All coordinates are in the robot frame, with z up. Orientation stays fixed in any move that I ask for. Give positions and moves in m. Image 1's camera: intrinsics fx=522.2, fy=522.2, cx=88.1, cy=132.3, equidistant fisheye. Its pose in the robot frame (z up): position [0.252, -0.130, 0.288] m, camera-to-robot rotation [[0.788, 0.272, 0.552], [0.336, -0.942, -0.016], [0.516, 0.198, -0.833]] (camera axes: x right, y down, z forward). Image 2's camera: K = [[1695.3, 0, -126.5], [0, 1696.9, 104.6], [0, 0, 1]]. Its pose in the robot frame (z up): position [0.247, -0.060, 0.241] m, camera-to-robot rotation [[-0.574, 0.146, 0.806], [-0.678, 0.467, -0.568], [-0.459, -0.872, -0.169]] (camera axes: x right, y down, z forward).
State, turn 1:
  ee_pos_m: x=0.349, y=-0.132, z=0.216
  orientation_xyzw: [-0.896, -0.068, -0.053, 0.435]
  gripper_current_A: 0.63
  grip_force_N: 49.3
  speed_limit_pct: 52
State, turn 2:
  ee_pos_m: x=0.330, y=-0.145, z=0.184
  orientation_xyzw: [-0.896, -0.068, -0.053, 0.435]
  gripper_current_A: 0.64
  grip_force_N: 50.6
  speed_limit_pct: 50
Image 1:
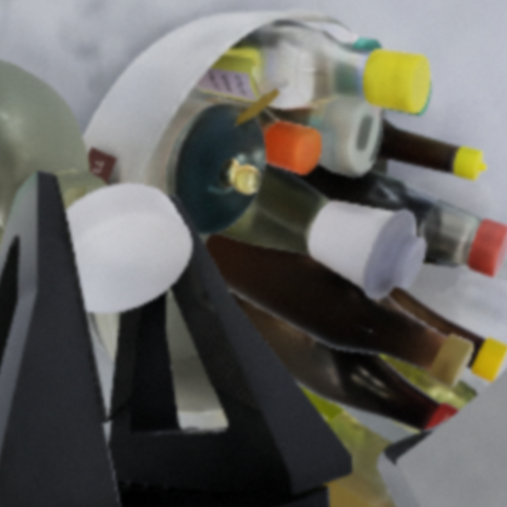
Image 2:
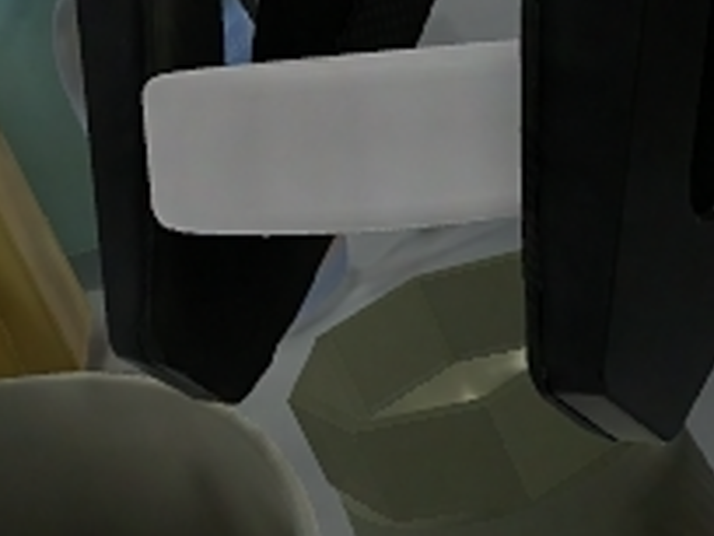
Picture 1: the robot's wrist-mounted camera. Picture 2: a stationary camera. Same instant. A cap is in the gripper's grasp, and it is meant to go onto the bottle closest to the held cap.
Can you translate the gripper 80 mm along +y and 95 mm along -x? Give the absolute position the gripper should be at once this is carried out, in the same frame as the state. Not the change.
x=0.235, y=-0.065, z=0.184

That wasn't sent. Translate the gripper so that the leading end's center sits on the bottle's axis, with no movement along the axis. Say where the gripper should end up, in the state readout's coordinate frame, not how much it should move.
x=0.330, y=-0.148, z=0.184

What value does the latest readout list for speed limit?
50%

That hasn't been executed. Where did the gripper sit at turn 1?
x=0.349, y=-0.132, z=0.216
